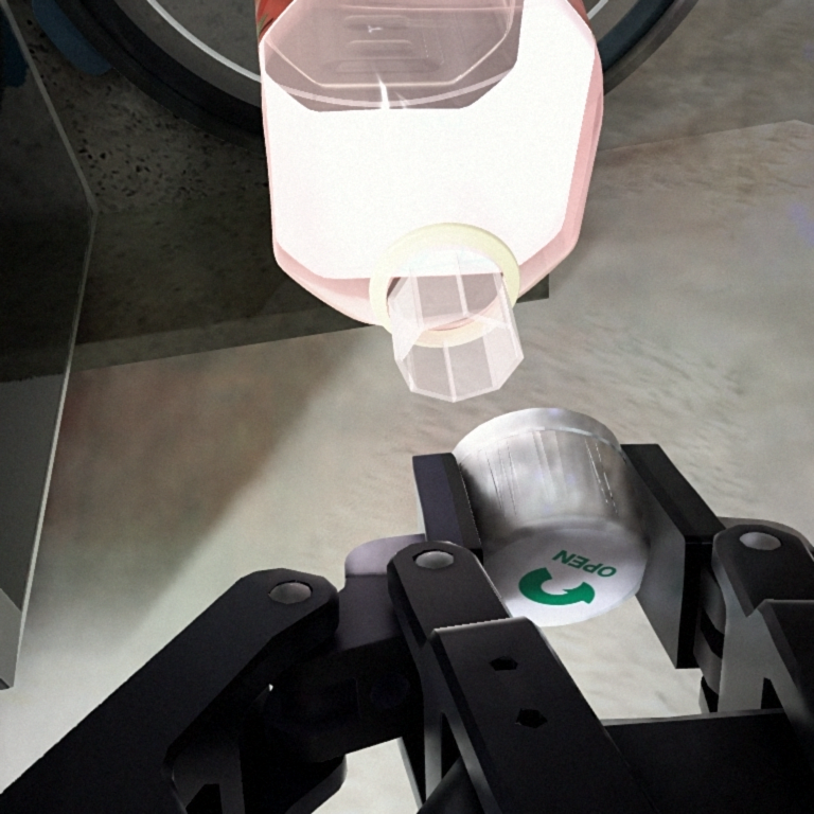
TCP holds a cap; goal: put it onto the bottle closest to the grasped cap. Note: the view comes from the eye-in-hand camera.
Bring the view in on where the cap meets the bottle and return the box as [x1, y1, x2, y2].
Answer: [350, 170, 810, 630]
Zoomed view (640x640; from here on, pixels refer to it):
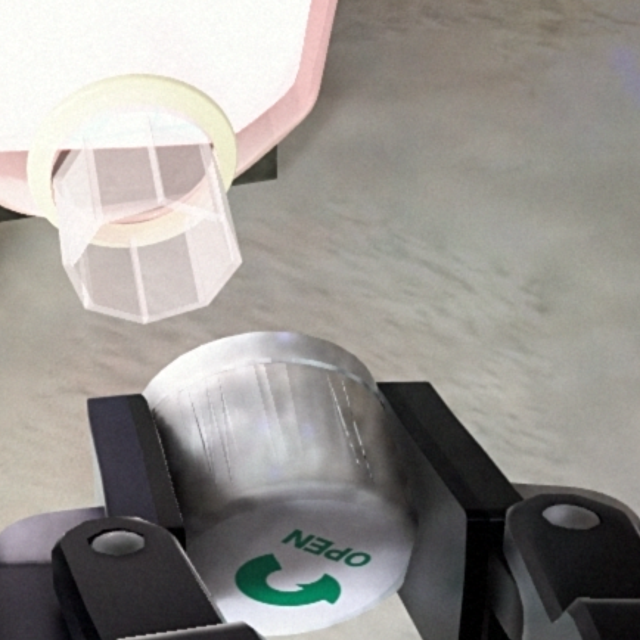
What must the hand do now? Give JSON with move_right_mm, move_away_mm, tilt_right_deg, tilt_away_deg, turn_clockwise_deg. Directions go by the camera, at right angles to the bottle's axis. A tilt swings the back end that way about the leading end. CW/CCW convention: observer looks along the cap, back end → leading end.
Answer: {"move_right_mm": -8.8, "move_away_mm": 1.0, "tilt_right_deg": 1, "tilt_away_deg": 3, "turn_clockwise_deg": 0}
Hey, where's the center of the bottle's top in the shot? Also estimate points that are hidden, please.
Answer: (153, 264)
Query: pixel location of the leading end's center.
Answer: (252, 415)
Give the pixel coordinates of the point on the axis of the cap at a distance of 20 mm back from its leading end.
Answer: (280, 547)
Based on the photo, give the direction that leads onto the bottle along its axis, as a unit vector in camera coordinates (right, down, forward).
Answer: [-0.09, -0.75, 0.66]
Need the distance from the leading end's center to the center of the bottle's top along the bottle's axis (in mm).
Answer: 30 mm
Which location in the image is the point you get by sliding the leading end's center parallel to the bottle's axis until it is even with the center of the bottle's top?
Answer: (214, 246)
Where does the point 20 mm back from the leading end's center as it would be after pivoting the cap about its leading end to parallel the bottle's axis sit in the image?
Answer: (283, 552)
